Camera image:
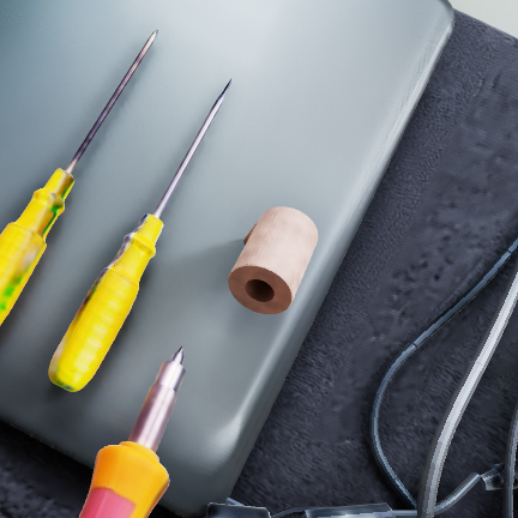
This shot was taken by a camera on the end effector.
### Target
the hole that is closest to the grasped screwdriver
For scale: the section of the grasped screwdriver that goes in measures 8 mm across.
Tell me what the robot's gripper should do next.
Swing the grasped screwdriver's rear end 5° to the left, pivoting on its leading end. Shift the grasped screwdriver 12.8 mm to the right and 7.2 mm toward the viewer. Then push it straight in.
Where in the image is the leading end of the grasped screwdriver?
[182, 346]
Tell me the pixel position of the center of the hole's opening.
[259, 290]
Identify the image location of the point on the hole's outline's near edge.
[264, 281]
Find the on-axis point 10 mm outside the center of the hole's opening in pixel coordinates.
[248, 313]
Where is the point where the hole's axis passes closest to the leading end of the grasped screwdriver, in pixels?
[229, 354]
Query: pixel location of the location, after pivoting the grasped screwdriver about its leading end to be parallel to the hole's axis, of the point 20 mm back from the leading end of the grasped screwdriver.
[153, 400]
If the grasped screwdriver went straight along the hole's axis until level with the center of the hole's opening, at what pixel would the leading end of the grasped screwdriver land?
[215, 285]
